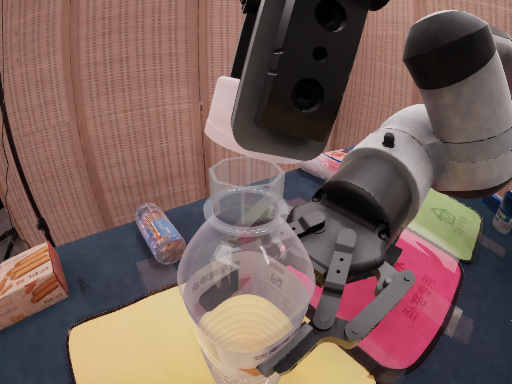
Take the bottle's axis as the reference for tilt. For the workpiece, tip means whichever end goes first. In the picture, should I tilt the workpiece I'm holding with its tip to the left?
No
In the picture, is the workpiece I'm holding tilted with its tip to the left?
Yes
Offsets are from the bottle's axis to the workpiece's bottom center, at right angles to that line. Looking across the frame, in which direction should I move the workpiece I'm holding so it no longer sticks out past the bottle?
To the left.
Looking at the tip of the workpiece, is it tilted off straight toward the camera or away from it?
Toward
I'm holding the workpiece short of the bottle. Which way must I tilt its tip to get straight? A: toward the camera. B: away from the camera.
B
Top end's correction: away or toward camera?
toward
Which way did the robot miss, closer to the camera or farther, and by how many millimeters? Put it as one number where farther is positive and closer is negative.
-4 mm
